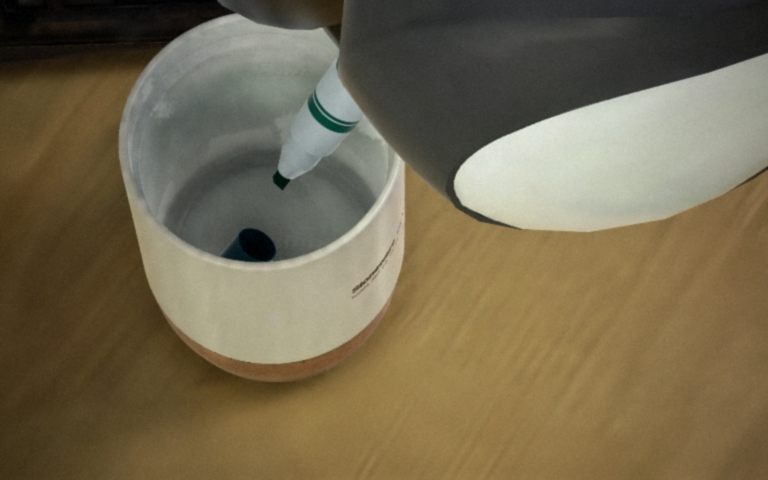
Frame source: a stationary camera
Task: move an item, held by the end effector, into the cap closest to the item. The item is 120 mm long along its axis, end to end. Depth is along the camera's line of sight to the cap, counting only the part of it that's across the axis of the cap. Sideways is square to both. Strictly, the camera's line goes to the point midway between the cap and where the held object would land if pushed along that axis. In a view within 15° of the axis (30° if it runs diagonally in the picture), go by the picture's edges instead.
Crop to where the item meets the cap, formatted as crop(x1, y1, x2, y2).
crop(170, 100, 340, 270)
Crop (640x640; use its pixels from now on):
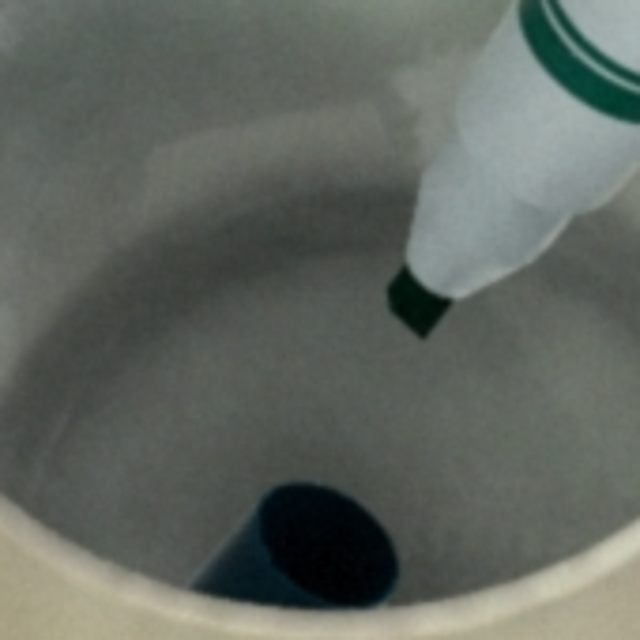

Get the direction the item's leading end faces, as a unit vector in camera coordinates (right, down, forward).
[-0.49, 0.61, 0.63]

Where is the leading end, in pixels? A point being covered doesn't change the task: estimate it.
[407, 326]

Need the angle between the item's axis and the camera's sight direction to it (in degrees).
51

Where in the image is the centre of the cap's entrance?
[327, 545]

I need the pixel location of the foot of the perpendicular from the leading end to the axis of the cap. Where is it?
[439, 391]

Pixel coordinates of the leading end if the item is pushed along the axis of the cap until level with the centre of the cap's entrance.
[295, 480]

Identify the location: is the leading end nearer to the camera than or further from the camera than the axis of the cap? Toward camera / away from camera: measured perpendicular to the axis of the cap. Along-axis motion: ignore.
Further

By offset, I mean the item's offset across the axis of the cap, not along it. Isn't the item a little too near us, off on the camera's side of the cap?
No

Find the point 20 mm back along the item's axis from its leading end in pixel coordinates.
[519, 178]

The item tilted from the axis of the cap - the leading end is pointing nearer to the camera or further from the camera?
Nearer

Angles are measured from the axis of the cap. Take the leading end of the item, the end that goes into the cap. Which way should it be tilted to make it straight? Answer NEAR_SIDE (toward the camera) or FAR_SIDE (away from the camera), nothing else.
FAR_SIDE

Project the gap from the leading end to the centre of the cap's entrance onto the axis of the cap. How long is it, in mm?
22 mm

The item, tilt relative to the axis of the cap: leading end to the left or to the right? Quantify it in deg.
1° left
